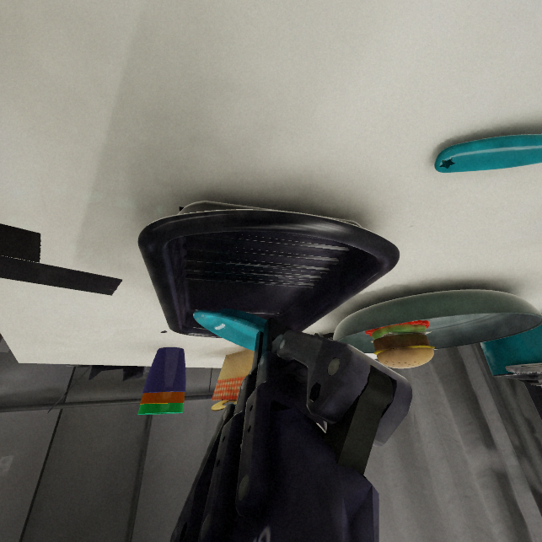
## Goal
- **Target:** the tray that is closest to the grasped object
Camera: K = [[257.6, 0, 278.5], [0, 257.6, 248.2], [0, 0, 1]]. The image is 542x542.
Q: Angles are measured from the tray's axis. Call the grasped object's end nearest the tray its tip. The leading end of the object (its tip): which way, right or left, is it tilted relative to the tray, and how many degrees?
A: Right, 21°

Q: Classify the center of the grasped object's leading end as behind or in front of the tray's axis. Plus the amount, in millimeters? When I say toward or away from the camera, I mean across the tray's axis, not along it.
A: Unclear from this view: probably between 6.0 mm in front and 7.0 mm behind. I'd look again from closer, or from another side.
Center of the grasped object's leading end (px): (254, 326)
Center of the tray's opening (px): (253, 308)
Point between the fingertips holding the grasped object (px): (275, 331)
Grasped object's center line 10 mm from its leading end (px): (249, 337)
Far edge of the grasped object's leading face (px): (253, 335)
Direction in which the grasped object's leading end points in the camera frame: [0.32, -0.79, 0.52]
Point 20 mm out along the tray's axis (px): (253, 331)
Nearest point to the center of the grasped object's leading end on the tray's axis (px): (253, 325)
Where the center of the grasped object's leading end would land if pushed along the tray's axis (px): (254, 309)
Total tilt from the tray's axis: 21°
